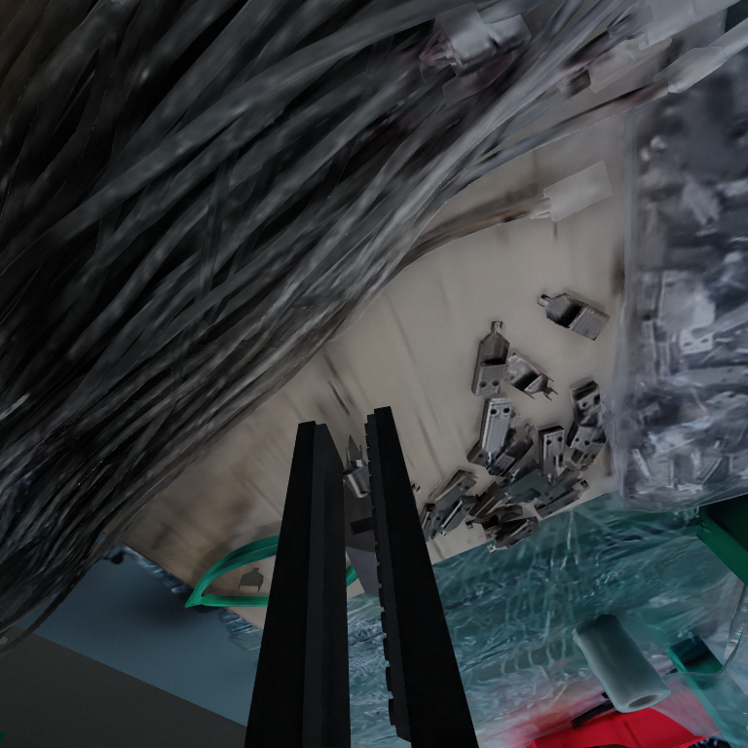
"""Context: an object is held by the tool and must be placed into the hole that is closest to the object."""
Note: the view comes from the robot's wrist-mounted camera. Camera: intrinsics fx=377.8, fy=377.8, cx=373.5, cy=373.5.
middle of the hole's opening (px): (367, 524)
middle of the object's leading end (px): (371, 489)
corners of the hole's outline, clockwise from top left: (349, 522), (383, 513), (386, 525), (351, 535)
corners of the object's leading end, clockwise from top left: (354, 486), (387, 479), (389, 492), (356, 498)
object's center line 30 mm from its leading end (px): (357, 459)
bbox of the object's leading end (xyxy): [354, 479, 389, 498]
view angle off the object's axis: 18 degrees
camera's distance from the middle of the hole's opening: 14.8 cm
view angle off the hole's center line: 34 degrees
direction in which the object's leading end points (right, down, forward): [0.14, 0.54, 0.83]
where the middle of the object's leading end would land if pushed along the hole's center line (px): (378, 508)
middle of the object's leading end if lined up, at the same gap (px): (360, 505)
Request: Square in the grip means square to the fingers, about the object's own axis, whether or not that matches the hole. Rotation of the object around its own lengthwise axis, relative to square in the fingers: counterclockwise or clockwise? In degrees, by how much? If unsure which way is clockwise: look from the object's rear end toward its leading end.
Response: counterclockwise, 1 degree
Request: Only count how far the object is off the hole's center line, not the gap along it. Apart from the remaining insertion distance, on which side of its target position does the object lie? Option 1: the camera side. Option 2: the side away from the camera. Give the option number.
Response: 2
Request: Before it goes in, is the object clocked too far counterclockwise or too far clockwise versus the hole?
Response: clockwise
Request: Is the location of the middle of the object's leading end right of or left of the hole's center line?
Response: right
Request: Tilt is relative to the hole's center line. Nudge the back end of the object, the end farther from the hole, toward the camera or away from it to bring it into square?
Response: Away from it
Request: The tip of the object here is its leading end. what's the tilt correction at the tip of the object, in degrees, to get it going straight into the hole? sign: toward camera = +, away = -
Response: +20°
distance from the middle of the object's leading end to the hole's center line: 7.1 mm
